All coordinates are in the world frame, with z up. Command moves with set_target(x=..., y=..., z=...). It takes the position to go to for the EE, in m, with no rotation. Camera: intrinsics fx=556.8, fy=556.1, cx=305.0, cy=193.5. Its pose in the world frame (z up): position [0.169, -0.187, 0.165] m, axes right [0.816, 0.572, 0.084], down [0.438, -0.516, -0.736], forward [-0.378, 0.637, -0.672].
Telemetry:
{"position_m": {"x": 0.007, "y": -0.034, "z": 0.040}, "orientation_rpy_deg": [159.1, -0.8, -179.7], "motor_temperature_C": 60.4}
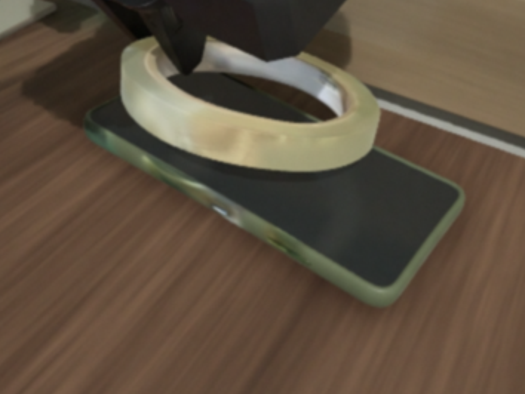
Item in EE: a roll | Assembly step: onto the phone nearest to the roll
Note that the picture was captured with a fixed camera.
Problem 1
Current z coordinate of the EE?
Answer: 0.040 m
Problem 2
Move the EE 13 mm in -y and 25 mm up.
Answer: set_target(x=0.007, y=-0.047, z=0.065)
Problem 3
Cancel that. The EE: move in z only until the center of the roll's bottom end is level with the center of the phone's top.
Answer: set_target(x=0.007, y=-0.034, z=0.016)
